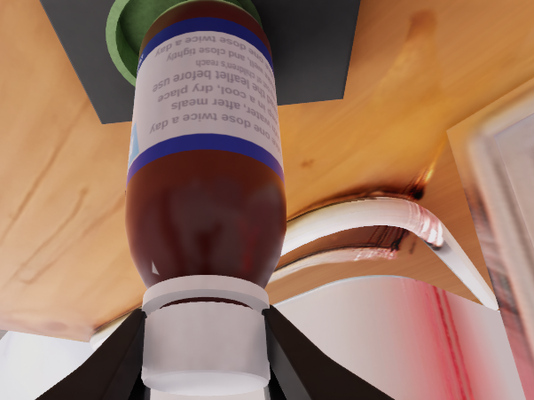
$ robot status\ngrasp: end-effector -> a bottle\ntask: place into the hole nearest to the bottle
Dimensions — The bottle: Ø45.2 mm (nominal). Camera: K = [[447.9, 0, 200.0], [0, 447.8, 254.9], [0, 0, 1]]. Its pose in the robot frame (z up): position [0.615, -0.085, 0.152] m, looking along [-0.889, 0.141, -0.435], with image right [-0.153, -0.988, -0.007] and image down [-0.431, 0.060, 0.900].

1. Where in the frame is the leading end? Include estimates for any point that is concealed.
(205, 55)
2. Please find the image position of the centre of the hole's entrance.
(184, 46)
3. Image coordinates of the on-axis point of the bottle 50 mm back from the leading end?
(205, 171)
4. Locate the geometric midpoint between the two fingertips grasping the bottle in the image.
(204, 324)
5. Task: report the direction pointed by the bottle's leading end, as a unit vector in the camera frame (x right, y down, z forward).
[0.00, -0.89, 0.46]
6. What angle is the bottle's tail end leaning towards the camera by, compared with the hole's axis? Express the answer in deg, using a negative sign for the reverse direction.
1.4
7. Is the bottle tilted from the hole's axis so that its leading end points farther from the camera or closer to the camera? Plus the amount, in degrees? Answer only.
farther, 1.4 degrees
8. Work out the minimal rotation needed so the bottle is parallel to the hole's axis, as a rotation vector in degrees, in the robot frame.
[0, -1, 0]
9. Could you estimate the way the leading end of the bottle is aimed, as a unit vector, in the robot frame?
[-0.02, 0.01, -1.00]
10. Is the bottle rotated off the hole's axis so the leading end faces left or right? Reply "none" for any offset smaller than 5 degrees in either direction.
none
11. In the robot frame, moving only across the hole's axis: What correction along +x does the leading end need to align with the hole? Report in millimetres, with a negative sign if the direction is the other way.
0.4
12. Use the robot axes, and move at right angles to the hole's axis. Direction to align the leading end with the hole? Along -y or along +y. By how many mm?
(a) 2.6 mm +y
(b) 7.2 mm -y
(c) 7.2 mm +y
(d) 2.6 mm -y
c
